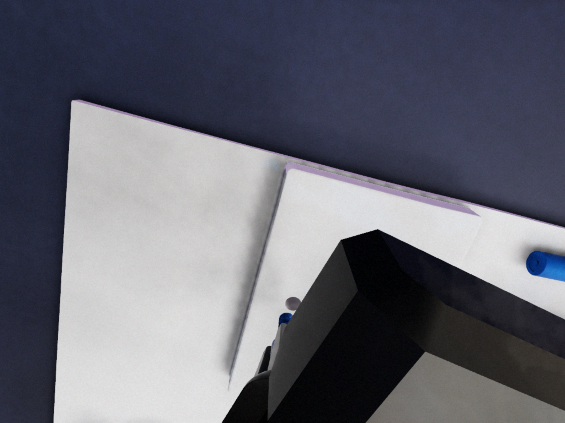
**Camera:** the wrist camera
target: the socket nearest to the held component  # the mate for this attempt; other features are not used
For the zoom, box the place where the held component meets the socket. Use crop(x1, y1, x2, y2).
crop(230, 280, 330, 380)
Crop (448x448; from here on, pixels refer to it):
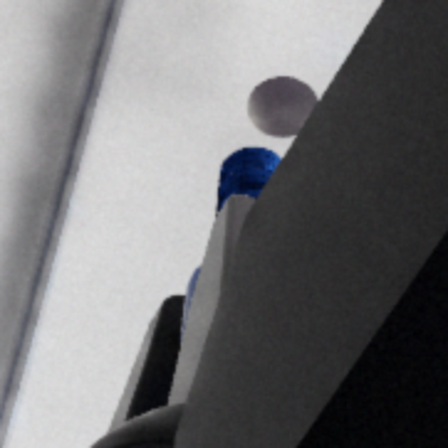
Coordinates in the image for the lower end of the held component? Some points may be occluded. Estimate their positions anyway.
(253, 172)
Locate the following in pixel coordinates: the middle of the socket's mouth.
(282, 107)
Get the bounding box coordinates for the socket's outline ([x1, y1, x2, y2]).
[247, 77, 318, 137]
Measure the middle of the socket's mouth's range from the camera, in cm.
21.3 cm
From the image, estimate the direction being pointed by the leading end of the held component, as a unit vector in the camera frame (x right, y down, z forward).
[0.06, -0.37, 0.93]
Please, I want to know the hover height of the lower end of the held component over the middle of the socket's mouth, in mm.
13.9 mm
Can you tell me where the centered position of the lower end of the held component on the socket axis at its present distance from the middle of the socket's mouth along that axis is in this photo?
(286, 176)
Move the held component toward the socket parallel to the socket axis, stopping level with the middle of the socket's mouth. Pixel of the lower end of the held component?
(251, 103)
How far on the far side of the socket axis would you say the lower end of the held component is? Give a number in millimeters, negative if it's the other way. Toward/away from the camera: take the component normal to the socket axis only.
-0.8
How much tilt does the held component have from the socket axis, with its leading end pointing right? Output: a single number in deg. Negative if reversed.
4
